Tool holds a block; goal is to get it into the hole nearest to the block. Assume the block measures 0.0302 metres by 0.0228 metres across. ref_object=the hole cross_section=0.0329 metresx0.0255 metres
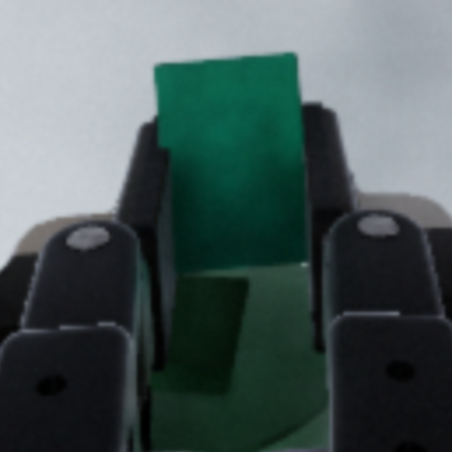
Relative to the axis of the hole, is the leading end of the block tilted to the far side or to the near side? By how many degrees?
Near side, 17°

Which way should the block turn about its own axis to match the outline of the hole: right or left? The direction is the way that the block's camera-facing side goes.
Left

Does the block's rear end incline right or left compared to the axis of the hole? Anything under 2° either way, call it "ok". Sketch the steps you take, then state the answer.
Leading end at (244, 248)
30 mm back along its center line: (230, 74)
If it were straight, that would be at (244, 81)
The difference has a component of 12.1 px left
At about 5.88 px/mm, that's 12.1 / 5.88 = 2.1 mm
Its rear end leans asin(2.1 / 30) = 4° that way, so its leading end points right
Final answer: Left

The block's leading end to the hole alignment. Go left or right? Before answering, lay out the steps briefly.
Leading end at (244, 248), hole at (165, 325)
Gap along the axis ≈ 11.2 mm
Pushed straight in, it lands at (245, 306)
Its miss has a component of 79.7 px right
Scale that way ≈ 5.83 px/mm
Offset = 79.7 / 5.83 = 13.7 mm
Final answer: Left

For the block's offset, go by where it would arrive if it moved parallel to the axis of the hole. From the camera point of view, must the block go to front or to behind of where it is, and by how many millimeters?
To front, 5.0 mm

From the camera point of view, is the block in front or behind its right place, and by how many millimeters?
Behind, 5.0 mm
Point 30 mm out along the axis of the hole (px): (161, 158)
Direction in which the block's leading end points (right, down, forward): [0.09, 0.99, -0.07]
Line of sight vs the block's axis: 78°
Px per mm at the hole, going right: 6.0
